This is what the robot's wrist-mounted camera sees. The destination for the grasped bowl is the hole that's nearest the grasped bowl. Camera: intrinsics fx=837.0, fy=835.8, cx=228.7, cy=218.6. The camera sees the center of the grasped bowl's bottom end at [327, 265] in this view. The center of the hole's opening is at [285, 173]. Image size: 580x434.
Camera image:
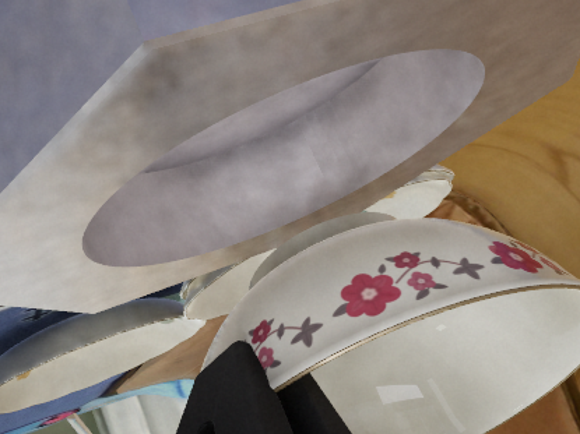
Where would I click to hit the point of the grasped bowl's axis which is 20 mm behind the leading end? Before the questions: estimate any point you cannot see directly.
[364, 340]

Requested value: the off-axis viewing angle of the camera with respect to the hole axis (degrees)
74

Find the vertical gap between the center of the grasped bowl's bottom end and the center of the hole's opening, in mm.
14.9

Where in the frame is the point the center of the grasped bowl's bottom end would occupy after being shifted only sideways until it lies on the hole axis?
[317, 242]

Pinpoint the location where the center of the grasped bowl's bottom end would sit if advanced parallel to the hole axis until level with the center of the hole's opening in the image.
[300, 207]

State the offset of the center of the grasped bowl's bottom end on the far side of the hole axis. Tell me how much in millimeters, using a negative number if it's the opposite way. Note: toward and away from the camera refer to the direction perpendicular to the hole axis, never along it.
31.6

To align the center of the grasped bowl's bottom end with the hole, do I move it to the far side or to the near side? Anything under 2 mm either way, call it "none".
near side

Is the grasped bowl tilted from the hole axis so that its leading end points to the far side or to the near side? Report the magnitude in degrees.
18° to the far side

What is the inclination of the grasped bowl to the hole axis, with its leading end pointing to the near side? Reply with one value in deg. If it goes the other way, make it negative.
-18

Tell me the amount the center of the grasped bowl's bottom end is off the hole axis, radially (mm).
31.6
